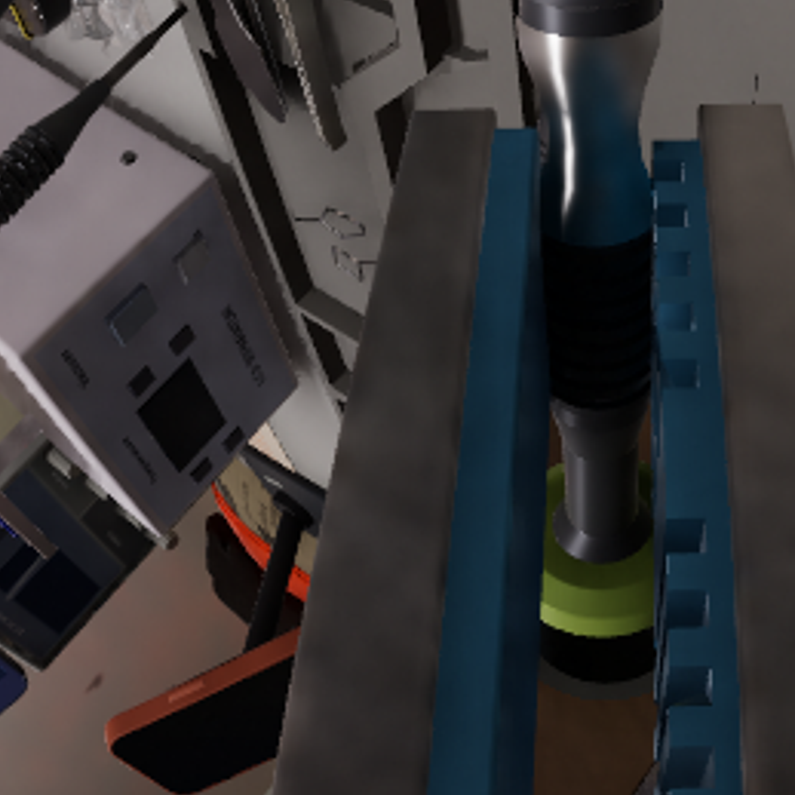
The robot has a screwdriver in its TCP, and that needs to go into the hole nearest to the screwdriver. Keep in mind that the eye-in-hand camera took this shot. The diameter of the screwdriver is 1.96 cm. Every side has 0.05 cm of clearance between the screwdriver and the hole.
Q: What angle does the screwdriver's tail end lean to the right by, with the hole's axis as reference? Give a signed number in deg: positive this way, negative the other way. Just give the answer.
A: 1.2

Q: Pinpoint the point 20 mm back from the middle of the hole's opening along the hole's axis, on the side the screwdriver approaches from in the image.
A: [603, 536]

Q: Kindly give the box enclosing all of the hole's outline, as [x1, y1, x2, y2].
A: [521, 525, 692, 683]

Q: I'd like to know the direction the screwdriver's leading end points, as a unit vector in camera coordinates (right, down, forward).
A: [0.05, 0.80, 0.60]

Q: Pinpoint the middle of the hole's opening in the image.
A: [606, 602]

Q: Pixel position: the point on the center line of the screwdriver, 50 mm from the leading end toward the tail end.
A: [592, 123]

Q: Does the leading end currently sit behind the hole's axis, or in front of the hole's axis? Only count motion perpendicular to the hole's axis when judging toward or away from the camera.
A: in front

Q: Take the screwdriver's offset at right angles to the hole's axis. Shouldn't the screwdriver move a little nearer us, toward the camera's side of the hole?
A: No

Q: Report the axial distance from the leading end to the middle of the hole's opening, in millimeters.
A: 23.0 mm

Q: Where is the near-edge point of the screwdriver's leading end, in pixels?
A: [608, 641]

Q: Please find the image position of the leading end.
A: [603, 556]

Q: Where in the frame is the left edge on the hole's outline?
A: [520, 606]

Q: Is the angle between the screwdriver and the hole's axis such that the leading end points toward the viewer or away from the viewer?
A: toward

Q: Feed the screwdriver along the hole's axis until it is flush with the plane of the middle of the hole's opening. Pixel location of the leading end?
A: [607, 629]

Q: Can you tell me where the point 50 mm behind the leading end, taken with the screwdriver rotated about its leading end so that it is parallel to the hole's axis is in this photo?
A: [582, 225]

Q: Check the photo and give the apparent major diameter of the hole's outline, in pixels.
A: 172 px

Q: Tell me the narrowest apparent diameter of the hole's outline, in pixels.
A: 157 px

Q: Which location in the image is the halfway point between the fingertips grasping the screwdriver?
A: [600, 225]
